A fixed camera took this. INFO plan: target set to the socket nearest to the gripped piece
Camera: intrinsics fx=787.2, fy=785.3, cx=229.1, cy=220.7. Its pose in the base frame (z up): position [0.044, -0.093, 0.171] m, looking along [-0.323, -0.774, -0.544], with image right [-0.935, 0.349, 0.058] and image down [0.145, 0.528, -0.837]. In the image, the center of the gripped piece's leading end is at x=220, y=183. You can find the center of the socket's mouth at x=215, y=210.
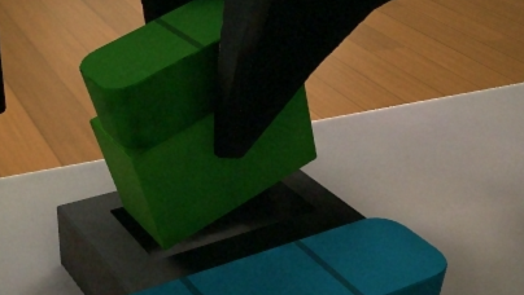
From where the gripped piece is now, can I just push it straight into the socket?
No. Swing the gripped piece's upper end 15.0° to the right and 10.0° away from the viewer, pivoting on its leading end. Shift the gripped piece 2.0 mm away from the viewer. Then slide it straight in.

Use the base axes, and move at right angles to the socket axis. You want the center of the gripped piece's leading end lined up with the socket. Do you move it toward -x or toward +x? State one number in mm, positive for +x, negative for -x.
0.5

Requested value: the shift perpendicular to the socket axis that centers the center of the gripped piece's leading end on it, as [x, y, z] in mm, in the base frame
[0.5, -2.4, 0.0]

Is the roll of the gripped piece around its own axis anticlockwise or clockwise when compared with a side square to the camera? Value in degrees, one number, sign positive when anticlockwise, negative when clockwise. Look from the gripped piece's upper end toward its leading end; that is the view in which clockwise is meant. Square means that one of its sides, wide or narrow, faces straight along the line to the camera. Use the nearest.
23.5

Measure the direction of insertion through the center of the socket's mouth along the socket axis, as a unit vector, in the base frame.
[0.00, 0.00, -1.00]
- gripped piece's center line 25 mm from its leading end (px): x=203, y=123
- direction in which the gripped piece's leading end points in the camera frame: [0.21, 0.72, 0.66]
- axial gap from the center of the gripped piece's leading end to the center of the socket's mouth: 12.3 mm
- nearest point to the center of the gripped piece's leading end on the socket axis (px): x=216, y=179
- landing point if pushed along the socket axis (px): x=218, y=213
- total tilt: 17.9°
